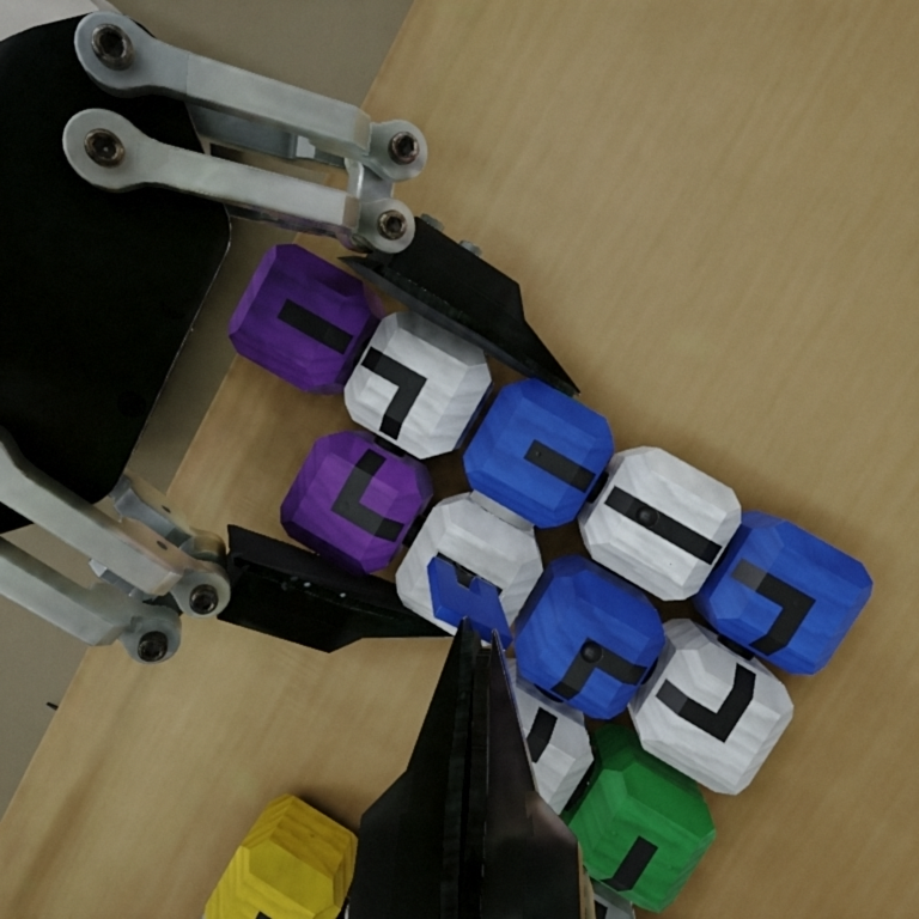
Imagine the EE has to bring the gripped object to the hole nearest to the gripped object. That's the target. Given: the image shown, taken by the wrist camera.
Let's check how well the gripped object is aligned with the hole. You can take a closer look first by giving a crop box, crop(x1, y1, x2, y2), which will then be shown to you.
crop(380, 470, 560, 650)
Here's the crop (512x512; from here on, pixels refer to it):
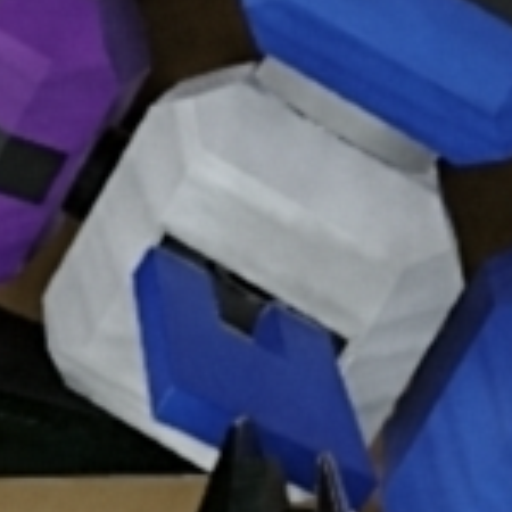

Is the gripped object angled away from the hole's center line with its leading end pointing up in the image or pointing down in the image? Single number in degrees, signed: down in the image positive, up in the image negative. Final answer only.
-16

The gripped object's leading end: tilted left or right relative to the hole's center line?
left

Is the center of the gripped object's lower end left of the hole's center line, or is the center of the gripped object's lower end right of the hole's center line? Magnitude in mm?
1 mm left

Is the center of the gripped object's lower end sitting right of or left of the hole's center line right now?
left

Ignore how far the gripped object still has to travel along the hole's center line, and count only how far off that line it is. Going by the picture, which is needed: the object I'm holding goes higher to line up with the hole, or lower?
lower

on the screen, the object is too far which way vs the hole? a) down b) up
b
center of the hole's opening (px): (244, 306)
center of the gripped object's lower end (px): (226, 288)
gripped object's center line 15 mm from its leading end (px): (252, 392)
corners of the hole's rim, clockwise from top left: (164, 231), (350, 340), (325, 382), (140, 273)
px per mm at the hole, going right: 12.7
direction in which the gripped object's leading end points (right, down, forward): [-0.12, -0.31, 0.94]

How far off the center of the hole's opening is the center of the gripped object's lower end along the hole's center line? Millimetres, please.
Can't tell exactly from nearly end-on: roughly 0 to 8 mm. A side view would settle it.
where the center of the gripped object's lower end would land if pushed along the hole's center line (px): (232, 275)
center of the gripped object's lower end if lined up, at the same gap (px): (239, 320)
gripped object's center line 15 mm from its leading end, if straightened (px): (205, 336)
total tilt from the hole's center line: 20°
